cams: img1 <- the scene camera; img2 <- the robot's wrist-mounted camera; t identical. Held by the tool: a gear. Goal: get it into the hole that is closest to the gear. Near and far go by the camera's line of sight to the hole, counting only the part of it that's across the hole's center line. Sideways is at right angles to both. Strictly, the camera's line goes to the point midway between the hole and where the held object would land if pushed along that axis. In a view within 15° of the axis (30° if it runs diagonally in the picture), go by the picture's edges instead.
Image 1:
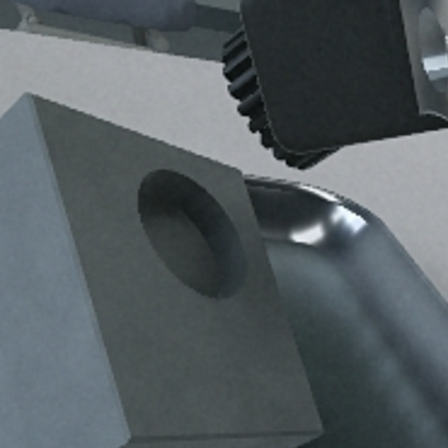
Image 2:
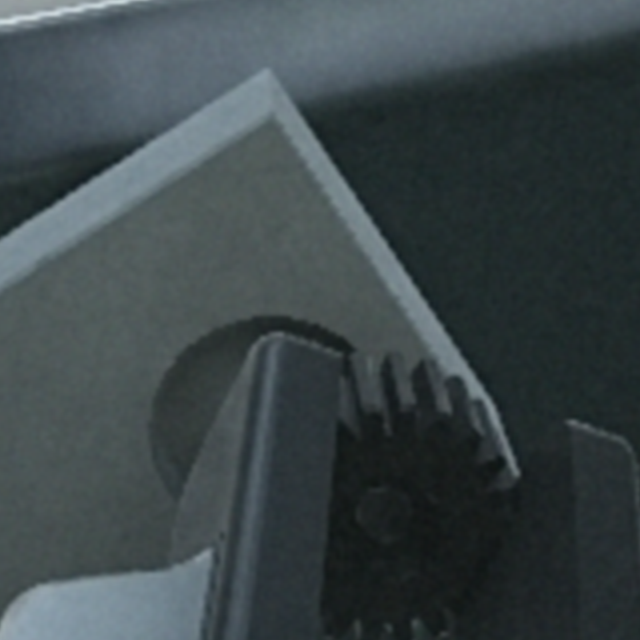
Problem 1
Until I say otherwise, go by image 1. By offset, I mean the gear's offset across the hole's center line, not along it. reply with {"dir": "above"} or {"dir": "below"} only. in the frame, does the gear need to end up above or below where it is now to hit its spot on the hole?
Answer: {"dir": "below"}
